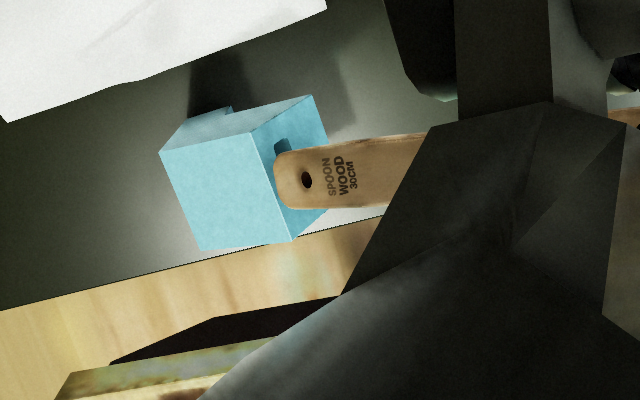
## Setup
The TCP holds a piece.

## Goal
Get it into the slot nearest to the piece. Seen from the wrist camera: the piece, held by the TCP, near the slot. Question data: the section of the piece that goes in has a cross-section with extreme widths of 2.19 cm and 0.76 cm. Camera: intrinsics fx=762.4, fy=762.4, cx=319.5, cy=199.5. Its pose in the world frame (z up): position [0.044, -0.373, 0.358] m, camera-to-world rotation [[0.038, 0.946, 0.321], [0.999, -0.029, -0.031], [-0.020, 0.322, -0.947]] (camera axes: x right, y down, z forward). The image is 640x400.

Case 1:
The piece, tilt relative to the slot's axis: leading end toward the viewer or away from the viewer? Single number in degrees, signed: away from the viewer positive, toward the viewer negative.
+17
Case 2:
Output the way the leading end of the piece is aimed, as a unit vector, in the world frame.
[0.27, -0.62, -0.74]
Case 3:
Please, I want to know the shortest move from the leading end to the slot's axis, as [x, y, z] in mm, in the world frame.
[-1.9, 4.7, -8.5]
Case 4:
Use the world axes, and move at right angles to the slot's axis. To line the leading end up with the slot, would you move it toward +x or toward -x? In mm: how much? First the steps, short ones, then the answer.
Move toward the bottom of the picture ≈ -3.5 mm, along [0.95, 0.14, 0.28]
Move away from the viewer ≈ 9.3 mm, along [0.16, 0.56, -0.81]
x: -3.5 × 0.95 + 9.3 × 0.16 = -1.8 mm
Final answer: -x, 1.8 mm
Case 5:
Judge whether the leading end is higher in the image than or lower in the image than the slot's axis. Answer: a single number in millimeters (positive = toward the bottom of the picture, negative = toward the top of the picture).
+3.5
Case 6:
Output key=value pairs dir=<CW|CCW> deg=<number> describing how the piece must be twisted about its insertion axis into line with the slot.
dir=CCW deg=14
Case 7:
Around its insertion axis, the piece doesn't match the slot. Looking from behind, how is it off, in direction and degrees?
Clockwise by 14°
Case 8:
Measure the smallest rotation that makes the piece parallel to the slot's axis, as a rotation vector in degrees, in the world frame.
[-17, -3, -3]
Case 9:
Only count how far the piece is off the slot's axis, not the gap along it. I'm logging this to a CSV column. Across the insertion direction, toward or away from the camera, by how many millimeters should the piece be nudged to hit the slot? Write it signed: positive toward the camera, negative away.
-9.3
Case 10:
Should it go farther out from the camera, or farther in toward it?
Farther out from the camera, 9.3 mm.
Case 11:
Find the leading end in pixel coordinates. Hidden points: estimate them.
(281, 180)
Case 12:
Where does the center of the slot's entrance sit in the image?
(290, 169)
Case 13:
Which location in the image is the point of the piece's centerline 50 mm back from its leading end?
(366, 172)
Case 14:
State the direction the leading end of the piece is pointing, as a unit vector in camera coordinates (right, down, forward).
[-0.59, 0.03, 0.81]
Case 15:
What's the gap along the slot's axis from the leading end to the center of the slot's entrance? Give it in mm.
2.1 mm
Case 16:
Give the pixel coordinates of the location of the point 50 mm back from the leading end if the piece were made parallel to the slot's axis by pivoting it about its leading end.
(394, 162)
